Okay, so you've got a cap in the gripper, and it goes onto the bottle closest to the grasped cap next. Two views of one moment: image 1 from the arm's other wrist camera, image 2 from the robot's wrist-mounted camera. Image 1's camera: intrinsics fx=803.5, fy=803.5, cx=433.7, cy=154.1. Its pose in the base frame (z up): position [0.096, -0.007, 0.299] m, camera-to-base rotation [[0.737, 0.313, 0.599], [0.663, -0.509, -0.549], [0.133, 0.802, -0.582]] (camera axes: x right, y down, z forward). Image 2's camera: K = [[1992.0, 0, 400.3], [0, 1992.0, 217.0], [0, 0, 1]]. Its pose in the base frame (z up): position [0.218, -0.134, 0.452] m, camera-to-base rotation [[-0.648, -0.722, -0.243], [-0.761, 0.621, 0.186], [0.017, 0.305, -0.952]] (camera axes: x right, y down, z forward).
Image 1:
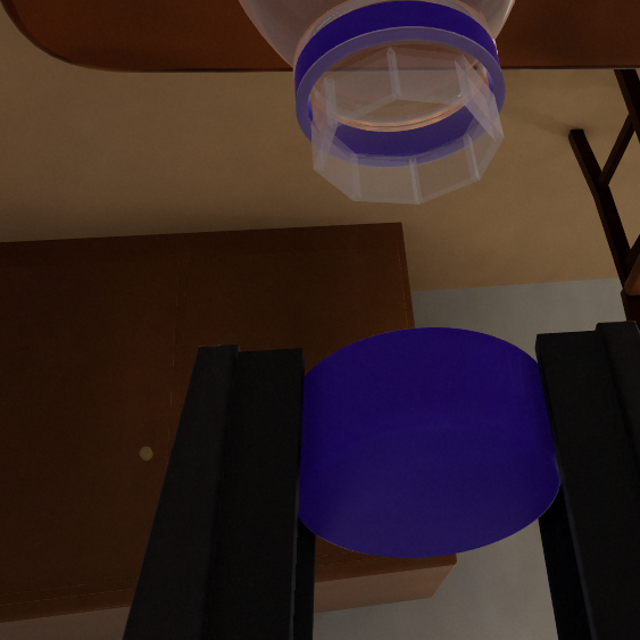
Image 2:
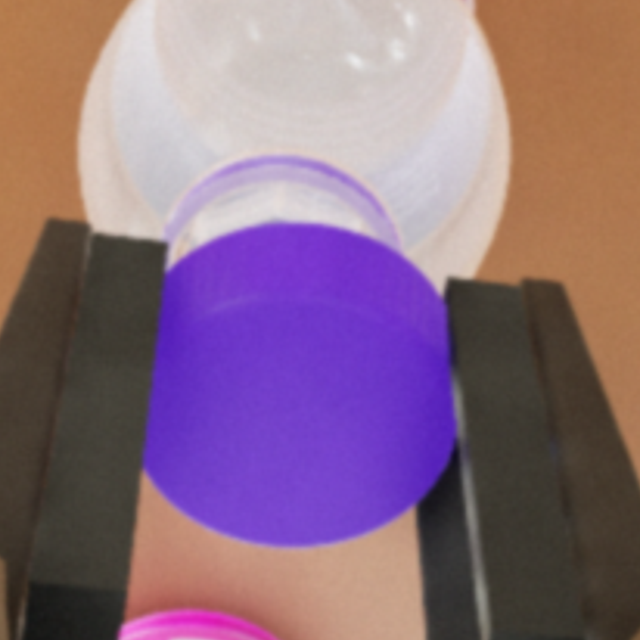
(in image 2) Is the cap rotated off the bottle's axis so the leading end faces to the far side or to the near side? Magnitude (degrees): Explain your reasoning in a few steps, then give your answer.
Leading end at (295, 356)
10 mm back along its center line: (293, 418)
If it were straight, that would be at (291, 394)
The difference has a component of 24.7 px to the far side
At about 9.59 px/mm, that's 24.7 / 9.59 = 2.6 mm
Its back end leans asin(2.6 / 10) = 15° that way, so its leading end points to the near side
So: Near side, 15°
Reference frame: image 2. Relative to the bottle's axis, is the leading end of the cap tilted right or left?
Left
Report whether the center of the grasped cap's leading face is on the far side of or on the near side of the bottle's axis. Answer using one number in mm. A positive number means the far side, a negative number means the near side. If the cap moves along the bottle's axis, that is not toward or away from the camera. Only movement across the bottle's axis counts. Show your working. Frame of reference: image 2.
Image 2: leading end at (295, 356), bottle at (275, 315)
Image 1: leading end at (421, 408), bottle at (408, 153)
Let g be the gap along the axis, d the offset away from image 2's camera, and s the offset to the right in image 2
s ≈ 2.6 mm
In image 2 it looks 3.8 mm out along the axis: 0.35 g + 0.93 d - 0.01 s = 3.8
In image 1 it looks 32.2 mm out along the axis: 0.81 g - 0.59 d - 0.03 s = 32.2
Solving: g = 33.6 mm, d = -8.5 mm
So: -8.5
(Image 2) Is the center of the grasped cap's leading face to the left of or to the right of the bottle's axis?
Right
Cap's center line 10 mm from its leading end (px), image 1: (427, 483)
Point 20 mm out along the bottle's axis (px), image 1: (426, 279)
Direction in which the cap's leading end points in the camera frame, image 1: [-0.08, -0.63, 0.77]
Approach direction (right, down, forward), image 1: [-0.13, -0.80, 0.58]
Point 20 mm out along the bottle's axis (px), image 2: (267, 380)
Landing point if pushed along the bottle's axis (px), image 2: (304, 249)
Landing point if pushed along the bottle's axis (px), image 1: (394, 189)
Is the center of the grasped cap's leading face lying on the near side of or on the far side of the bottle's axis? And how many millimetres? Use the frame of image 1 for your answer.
Far side, 8.5 mm
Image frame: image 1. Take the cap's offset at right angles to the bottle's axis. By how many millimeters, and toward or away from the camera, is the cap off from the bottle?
8.5 mm away from the camera.
